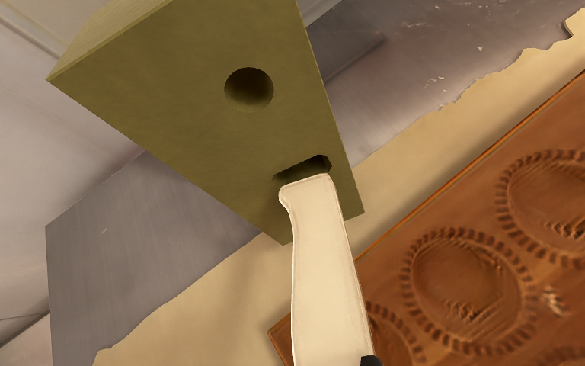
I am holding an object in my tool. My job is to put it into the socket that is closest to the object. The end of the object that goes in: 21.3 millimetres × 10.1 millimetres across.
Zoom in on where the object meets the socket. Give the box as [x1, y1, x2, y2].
[180, 70, 470, 360]
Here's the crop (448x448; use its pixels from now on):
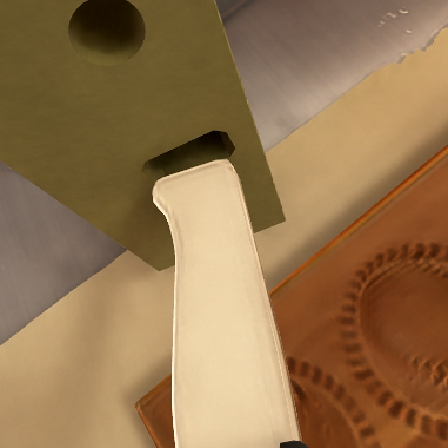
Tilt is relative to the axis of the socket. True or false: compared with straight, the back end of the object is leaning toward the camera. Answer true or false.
true
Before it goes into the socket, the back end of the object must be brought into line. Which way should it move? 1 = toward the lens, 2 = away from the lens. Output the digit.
2
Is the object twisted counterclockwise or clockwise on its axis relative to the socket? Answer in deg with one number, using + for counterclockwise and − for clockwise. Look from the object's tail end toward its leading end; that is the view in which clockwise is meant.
0
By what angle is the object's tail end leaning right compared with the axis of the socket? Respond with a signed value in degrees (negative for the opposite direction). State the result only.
-9
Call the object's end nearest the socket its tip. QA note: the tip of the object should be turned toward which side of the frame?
Left
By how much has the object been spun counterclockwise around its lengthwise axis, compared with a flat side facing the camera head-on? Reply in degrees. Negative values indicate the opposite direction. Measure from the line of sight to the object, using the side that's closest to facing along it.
15
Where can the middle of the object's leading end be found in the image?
[195, 175]
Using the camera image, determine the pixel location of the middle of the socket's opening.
[188, 159]
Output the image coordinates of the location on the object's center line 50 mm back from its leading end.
[224, 405]
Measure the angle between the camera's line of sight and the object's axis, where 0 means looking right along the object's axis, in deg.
48°
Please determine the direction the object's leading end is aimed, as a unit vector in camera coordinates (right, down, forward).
[-0.06, -0.74, 0.67]
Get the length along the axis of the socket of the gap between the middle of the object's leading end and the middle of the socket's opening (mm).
5.5 mm
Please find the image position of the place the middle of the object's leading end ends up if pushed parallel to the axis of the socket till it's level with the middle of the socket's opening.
[189, 158]
